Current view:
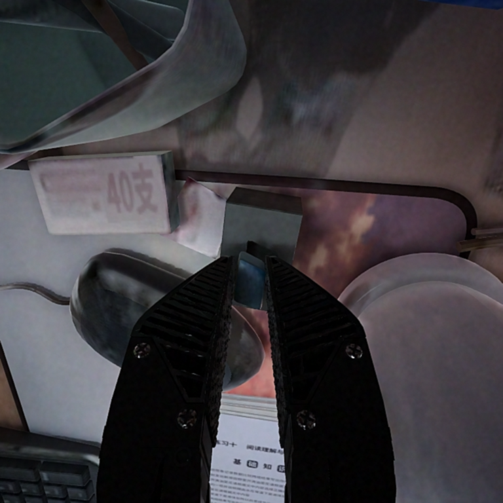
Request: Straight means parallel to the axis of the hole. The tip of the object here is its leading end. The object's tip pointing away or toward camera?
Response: away
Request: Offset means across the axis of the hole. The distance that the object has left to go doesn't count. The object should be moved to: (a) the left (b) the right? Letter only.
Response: b
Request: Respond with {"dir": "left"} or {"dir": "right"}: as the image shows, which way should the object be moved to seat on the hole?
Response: {"dir": "right"}
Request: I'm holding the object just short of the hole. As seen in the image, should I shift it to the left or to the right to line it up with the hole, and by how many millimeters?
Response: To the right, 3.8 mm
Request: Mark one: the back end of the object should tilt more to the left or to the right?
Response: left
